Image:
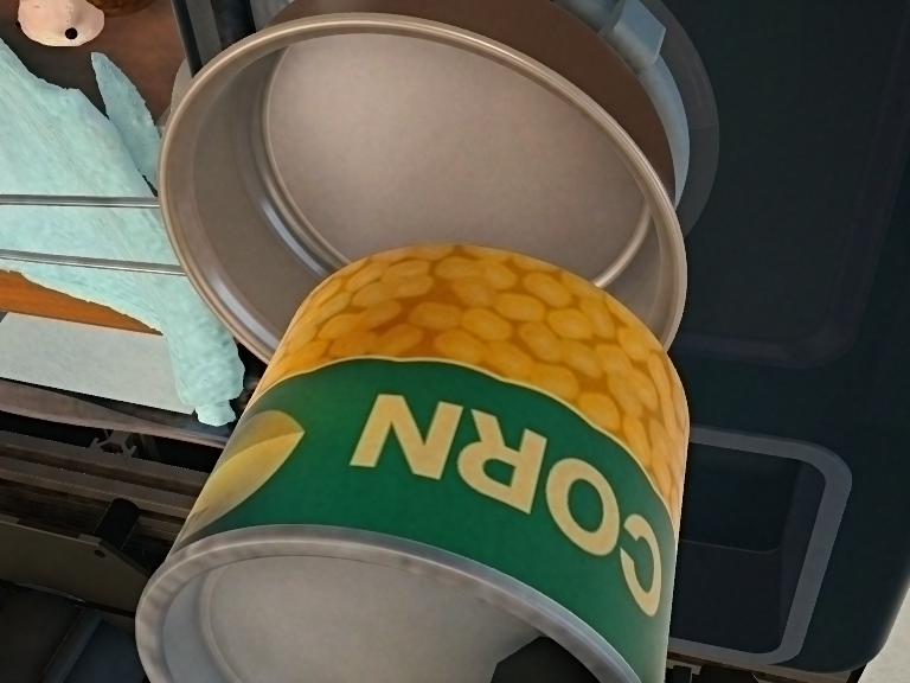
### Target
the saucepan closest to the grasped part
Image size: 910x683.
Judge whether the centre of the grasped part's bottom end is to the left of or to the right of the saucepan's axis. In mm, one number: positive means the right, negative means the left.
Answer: 19.4

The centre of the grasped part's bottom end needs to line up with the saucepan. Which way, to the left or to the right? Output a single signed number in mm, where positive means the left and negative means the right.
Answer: 19.4

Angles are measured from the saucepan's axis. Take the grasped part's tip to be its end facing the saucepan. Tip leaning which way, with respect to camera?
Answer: Away from the camera.

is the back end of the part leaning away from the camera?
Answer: no
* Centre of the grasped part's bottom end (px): (480, 408)
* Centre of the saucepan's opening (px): (412, 263)
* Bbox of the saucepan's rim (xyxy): [176, 35, 664, 432]
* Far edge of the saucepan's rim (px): (365, 410)
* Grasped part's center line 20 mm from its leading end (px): (451, 502)
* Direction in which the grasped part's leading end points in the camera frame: [0.23, -0.65, 0.73]

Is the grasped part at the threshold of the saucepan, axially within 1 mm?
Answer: No
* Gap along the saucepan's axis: 28.2 mm
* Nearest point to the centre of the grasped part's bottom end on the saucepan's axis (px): (364, 376)
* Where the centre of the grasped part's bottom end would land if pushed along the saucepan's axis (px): (518, 291)
